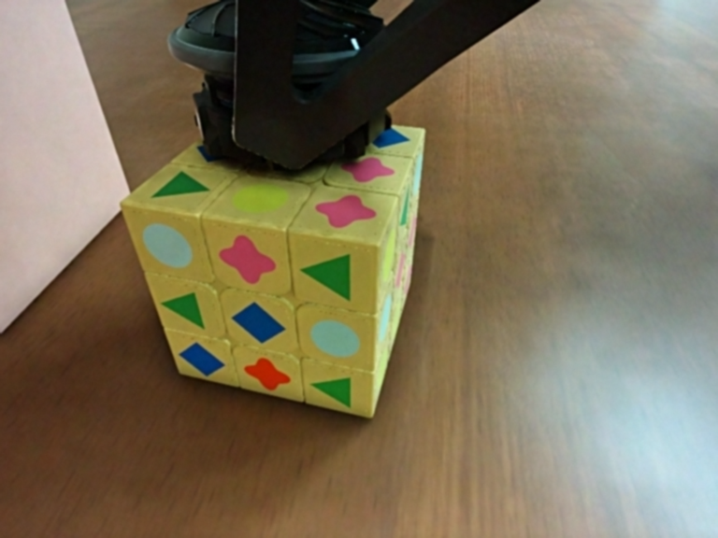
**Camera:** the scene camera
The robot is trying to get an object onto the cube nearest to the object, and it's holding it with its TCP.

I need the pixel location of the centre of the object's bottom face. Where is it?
(294, 127)

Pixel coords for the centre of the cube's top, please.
(292, 159)

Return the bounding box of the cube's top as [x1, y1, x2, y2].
[115, 106, 426, 244]

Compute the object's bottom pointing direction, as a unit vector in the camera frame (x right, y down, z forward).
[0.00, 0.78, 0.63]

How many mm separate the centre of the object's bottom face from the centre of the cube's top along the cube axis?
2.0 mm

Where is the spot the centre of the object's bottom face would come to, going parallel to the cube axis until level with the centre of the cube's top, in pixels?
(294, 134)

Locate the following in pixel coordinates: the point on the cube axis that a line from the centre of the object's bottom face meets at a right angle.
(291, 151)

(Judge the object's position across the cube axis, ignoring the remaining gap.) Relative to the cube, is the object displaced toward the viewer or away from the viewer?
Away from the viewer

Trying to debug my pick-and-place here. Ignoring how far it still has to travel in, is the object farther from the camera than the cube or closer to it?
Farther
